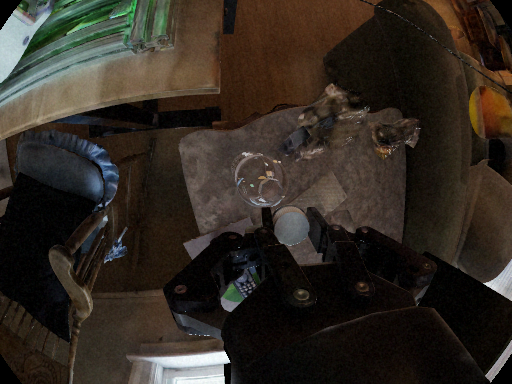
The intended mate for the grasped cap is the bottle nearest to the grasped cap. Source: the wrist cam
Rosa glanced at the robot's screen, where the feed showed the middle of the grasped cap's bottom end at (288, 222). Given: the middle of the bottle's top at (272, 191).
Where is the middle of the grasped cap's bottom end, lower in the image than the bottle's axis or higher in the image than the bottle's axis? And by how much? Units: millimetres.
15 mm lower
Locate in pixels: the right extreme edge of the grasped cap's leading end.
(306, 221)
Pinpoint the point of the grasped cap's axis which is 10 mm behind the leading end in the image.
(290, 226)
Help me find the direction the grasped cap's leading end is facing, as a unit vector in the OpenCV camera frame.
[-0.02, -0.19, 0.98]
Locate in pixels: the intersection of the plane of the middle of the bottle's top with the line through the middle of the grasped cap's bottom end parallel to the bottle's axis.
(274, 205)
